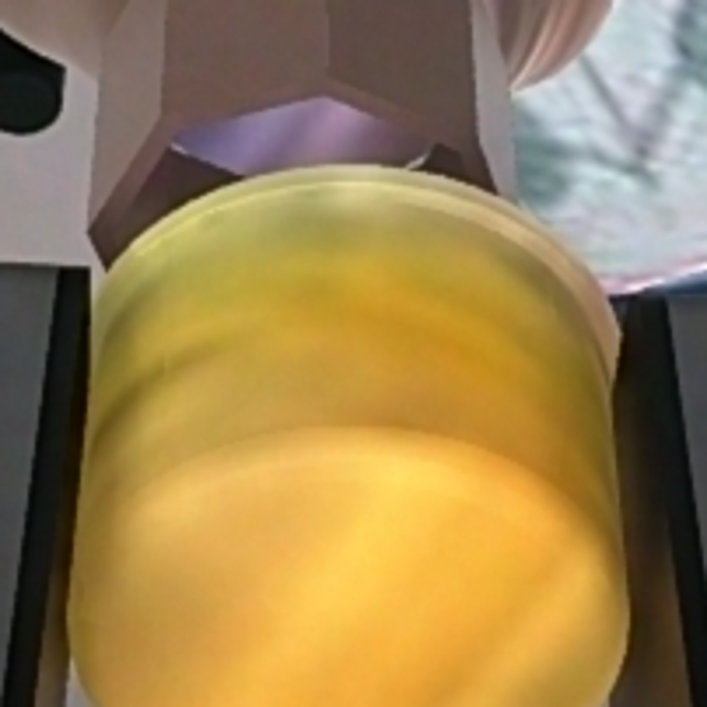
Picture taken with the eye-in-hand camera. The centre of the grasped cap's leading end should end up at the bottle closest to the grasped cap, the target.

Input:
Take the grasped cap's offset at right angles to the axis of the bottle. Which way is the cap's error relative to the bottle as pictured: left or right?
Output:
Right

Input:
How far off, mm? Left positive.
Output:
-3 mm

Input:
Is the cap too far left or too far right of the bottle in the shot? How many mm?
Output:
Right, 3 mm

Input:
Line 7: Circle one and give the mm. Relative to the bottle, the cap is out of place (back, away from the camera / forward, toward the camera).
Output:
Back, away from the camera, 2 mm
